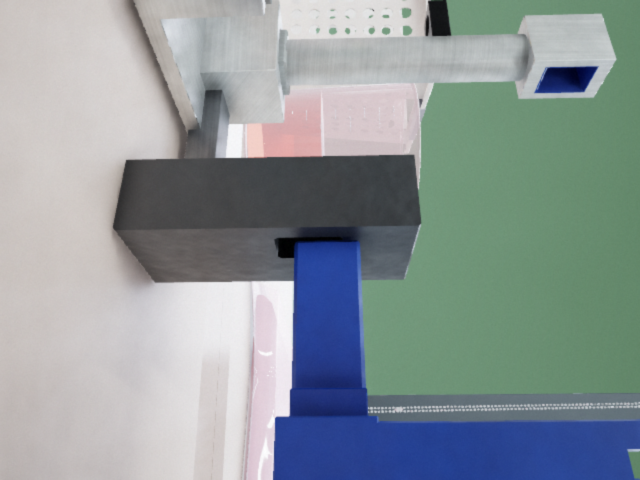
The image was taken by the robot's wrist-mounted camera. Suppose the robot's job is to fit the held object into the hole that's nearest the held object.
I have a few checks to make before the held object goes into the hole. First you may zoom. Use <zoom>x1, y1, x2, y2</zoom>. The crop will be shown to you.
<zoom>150, 190, 430, 470</zoom>
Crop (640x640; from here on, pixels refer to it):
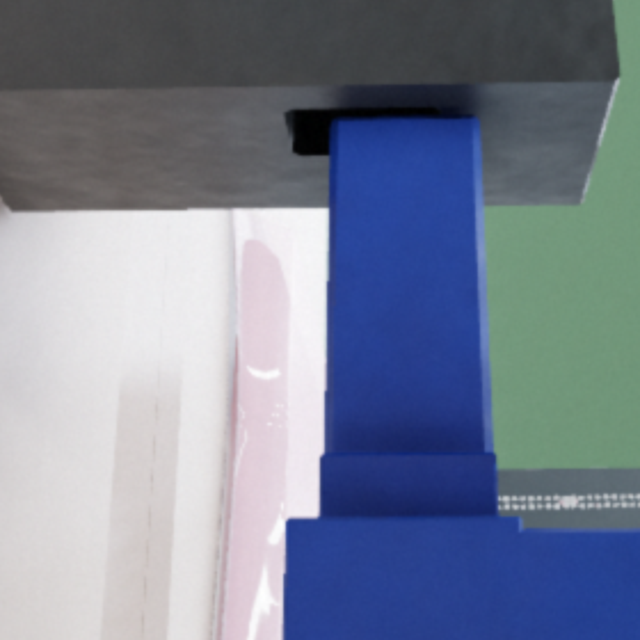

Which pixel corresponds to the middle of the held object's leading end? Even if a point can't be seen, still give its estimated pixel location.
(405, 134)

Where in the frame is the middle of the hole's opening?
(364, 132)

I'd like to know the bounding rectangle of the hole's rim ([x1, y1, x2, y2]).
[282, 106, 441, 155]

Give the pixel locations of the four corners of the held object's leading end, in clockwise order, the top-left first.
(329, 113), (479, 110), (476, 153), (336, 155)

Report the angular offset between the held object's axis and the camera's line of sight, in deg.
64 degrees

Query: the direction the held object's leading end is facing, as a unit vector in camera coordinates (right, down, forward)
[0.00, -0.89, 0.46]

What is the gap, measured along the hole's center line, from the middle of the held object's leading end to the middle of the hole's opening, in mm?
1 mm

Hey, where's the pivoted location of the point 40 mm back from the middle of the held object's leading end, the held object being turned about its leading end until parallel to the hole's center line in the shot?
(409, 462)

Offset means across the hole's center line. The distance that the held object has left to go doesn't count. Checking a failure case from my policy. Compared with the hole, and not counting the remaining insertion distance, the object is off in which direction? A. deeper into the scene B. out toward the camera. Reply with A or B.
B

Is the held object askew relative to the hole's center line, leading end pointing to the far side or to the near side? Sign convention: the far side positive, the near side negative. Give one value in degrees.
0

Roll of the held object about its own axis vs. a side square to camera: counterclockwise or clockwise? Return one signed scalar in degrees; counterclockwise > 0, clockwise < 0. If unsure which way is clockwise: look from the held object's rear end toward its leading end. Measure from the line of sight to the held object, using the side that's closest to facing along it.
+1

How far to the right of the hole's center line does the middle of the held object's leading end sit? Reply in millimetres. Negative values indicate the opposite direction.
+5

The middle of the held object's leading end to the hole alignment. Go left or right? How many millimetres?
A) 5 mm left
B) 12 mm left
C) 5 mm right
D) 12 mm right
A
